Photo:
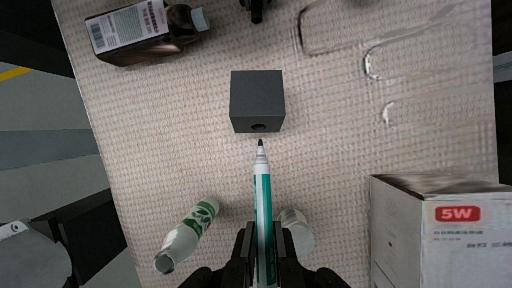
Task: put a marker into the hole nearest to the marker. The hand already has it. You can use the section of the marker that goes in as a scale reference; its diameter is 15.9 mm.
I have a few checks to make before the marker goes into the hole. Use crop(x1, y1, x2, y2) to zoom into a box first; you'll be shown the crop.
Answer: crop(180, 90, 290, 200)
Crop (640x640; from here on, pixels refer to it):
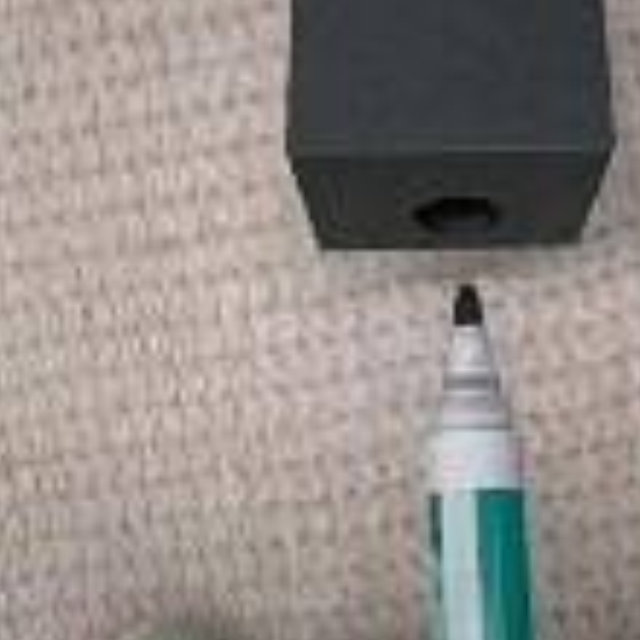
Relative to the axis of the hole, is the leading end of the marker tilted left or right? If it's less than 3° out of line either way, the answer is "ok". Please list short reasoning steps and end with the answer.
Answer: Leading end at (466, 284)
50 mm back along its center line: (480, 585)
If it were straight, that would be at (475, 585)
The difference has a component of 5.7 px right
At about 6.38 px/mm, that's 5.7 / 6.38 = 0.9 mm
Its tail end leans asin(0.9 / 50) = 1° that way, so its leading end points left
Final answer: ok
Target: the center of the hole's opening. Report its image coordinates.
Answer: (458, 216)
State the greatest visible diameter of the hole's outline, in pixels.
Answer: 88
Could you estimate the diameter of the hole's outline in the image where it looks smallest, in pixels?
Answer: 37
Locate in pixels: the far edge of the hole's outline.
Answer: (458, 233)
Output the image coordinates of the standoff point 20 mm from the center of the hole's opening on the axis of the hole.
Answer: (460, 318)
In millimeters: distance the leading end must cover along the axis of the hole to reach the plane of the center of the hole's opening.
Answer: 16.0 mm
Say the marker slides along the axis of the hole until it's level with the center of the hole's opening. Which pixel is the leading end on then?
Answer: (464, 200)
